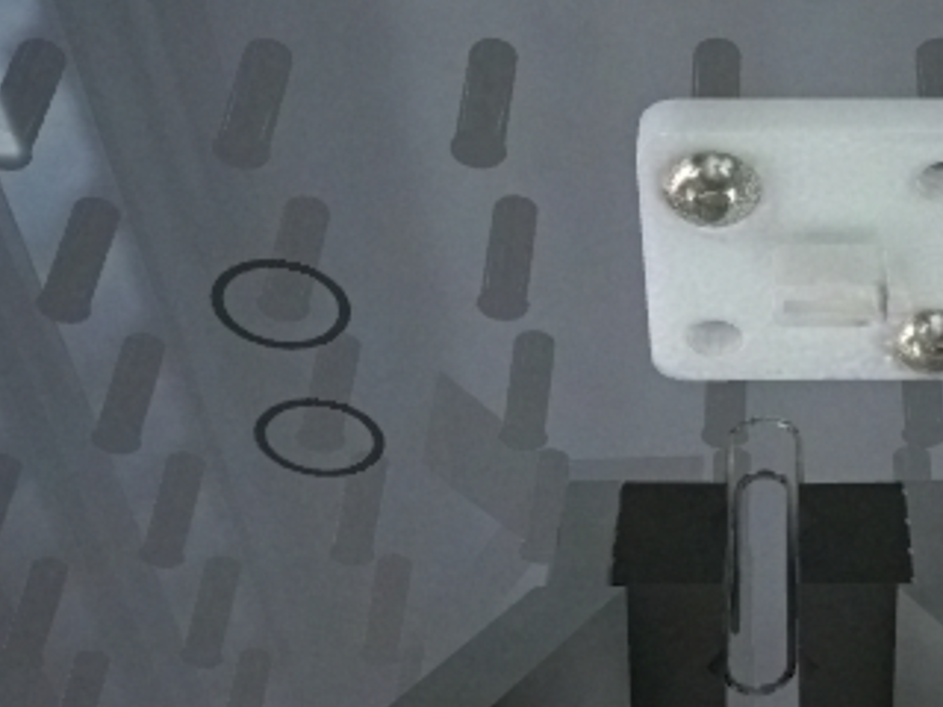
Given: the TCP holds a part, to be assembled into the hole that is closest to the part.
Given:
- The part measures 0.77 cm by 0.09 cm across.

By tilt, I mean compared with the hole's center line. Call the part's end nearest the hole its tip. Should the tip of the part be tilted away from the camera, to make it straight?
No
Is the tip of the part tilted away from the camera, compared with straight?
Yes
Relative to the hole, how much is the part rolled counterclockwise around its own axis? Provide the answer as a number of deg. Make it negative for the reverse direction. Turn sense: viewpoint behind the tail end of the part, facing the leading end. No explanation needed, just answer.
0
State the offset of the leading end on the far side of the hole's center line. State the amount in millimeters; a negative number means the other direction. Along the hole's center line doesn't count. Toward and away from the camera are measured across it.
-2.2
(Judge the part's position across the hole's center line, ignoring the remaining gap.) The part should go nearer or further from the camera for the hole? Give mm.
Further, 2.2 mm.
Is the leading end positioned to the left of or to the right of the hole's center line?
Left
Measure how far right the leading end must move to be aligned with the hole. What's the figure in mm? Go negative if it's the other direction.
+6.9
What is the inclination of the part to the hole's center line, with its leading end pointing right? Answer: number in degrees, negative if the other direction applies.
0
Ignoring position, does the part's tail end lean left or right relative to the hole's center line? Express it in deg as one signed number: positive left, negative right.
0
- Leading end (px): (764,416)
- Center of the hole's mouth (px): (830,307)
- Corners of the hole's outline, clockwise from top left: (784,300), (875,300), (874,314), (784,314)
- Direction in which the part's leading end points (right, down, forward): [-0.04, -0.56, 0.82]
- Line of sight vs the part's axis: 43°
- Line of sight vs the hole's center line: 49°
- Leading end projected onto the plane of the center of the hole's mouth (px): (765,294)
